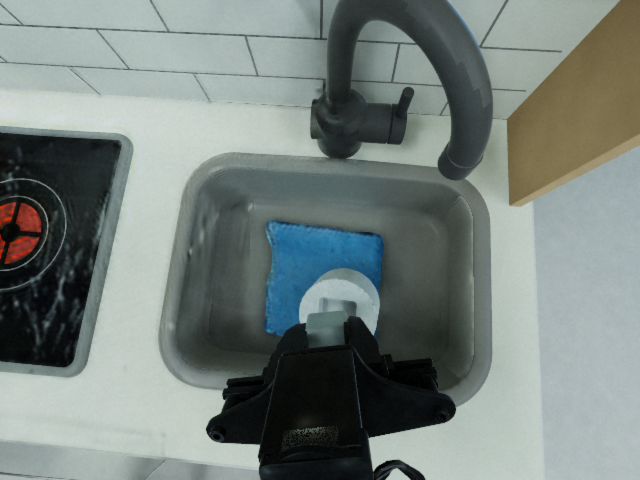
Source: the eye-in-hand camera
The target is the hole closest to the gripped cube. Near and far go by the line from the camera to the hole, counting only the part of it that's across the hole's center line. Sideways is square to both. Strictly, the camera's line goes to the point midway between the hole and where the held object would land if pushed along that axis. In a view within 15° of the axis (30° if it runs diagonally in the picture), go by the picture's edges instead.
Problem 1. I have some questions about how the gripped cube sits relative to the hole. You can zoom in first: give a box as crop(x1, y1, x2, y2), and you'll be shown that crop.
crop(270, 260, 380, 370)
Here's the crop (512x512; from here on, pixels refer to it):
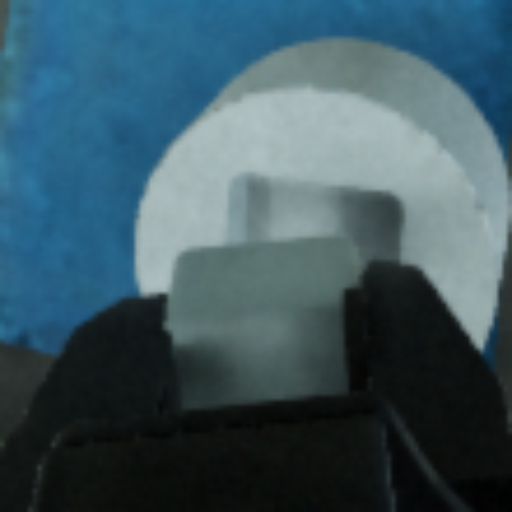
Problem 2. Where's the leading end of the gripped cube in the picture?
[274, 321]
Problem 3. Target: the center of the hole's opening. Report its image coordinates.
[310, 267]
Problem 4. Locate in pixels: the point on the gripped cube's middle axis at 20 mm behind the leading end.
[272, 394]
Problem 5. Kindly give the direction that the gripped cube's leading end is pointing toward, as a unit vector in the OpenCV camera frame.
[0.04, -0.18, 0.98]
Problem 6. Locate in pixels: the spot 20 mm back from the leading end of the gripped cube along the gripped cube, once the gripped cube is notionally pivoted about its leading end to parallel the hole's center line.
[240, 386]
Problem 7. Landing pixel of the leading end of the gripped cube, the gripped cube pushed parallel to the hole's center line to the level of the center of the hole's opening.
[314, 244]
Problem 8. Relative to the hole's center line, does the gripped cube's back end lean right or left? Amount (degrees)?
right, 11.3°
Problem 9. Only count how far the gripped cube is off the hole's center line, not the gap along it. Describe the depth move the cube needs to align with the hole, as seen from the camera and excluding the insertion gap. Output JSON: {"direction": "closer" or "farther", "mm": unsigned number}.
{"direction": "farther", "mm": 3.7}
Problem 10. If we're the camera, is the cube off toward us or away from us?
toward us
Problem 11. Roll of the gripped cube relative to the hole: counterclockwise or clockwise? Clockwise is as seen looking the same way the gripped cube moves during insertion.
counterclockwise
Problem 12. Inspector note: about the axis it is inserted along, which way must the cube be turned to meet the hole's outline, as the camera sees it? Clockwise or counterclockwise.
clockwise
